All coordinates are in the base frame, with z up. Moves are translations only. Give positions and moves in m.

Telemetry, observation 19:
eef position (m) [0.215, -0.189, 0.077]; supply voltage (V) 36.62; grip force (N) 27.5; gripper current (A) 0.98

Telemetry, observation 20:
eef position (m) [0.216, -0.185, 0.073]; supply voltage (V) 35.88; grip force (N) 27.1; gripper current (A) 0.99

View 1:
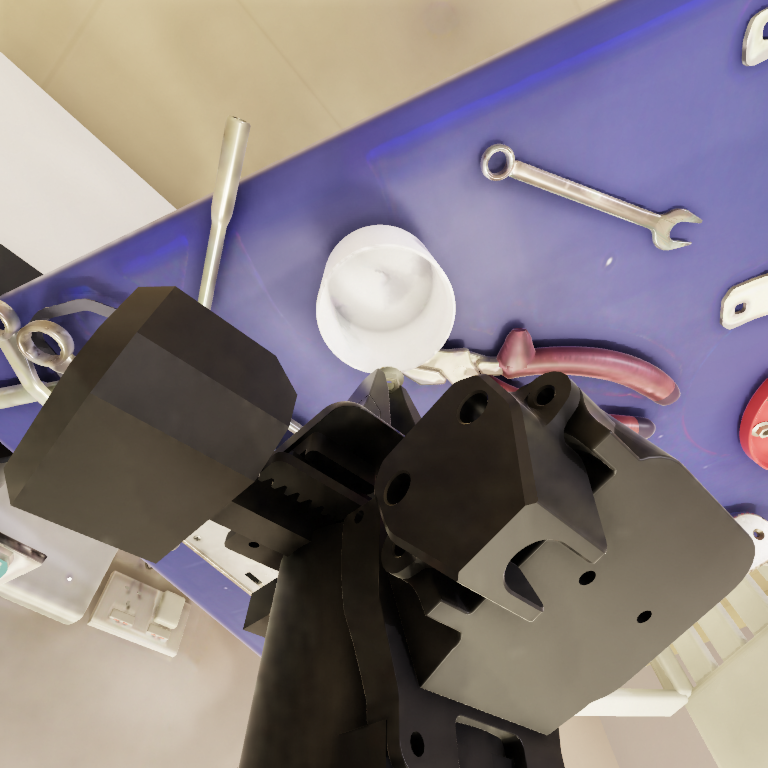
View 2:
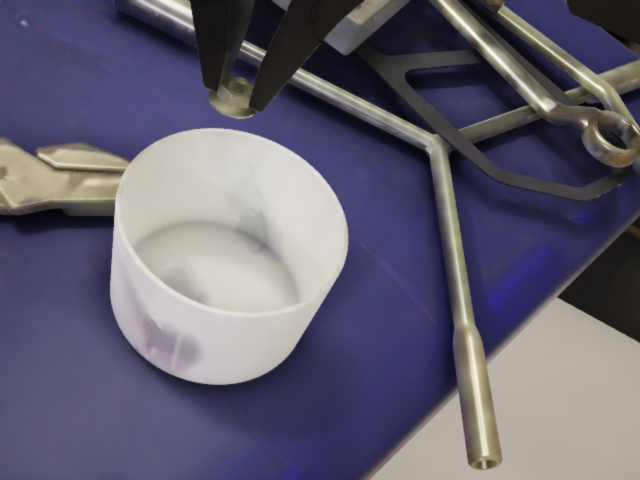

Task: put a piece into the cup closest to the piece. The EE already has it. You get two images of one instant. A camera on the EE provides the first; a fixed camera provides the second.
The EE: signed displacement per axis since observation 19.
[0.001, 0.004, -0.004]
